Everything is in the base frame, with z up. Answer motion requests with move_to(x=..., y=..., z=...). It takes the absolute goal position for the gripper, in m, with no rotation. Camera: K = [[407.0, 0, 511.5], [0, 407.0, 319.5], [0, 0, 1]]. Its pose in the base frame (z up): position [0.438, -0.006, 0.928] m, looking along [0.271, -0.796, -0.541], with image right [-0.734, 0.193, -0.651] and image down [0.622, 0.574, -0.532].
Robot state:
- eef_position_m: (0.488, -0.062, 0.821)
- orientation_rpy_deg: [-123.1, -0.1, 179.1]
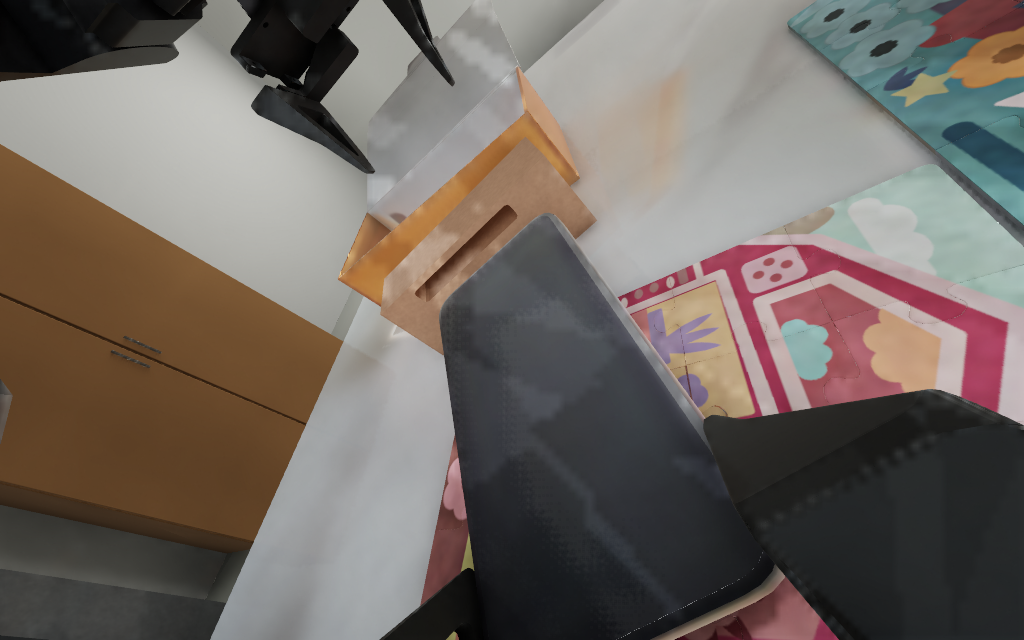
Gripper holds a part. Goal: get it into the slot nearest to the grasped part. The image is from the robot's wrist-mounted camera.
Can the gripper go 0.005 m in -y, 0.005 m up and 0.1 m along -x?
move_to(x=0.388, y=-0.067, z=0.826)
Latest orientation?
[-123.1, -0.1, 179.1]
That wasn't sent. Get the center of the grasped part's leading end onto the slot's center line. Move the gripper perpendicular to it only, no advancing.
move_to(x=0.507, y=-0.062, z=0.820)
